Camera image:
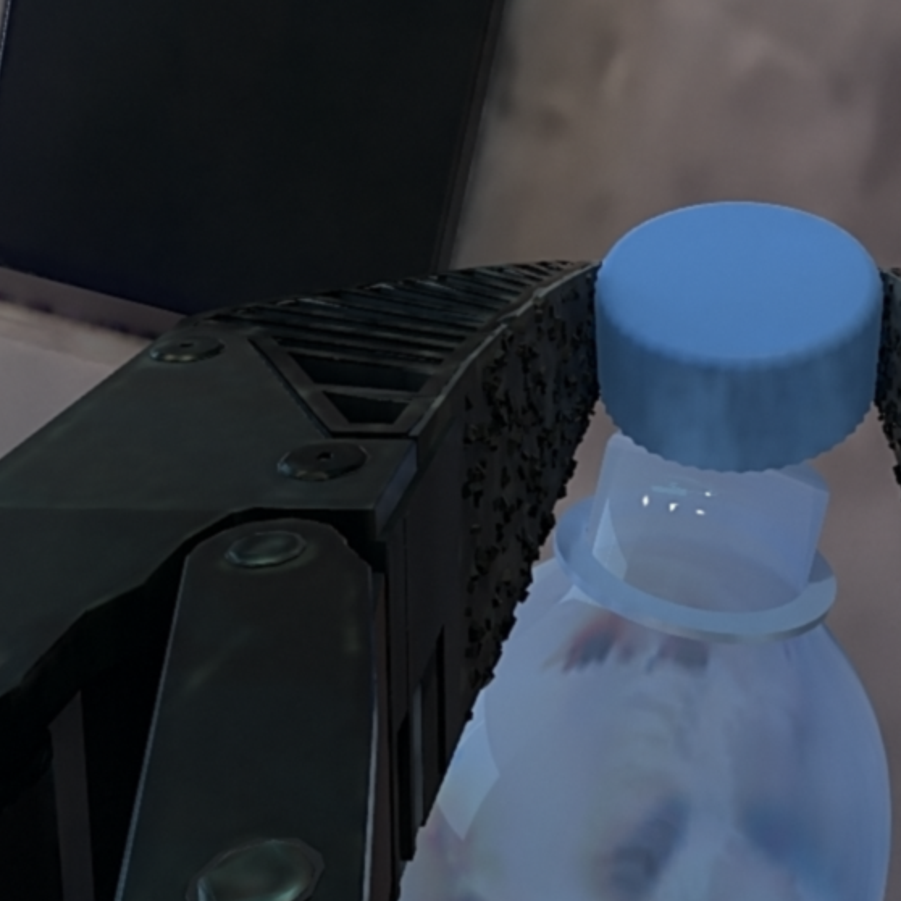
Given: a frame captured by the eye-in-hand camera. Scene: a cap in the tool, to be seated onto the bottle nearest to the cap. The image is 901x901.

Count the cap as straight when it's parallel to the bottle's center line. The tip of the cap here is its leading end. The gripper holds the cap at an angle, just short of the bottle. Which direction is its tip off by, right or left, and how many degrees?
Right, 10 degrees
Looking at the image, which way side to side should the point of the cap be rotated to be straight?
Left
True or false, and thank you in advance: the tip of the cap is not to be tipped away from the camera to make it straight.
True
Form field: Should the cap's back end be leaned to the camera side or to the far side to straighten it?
The back end should be leaned 21° to the far side.
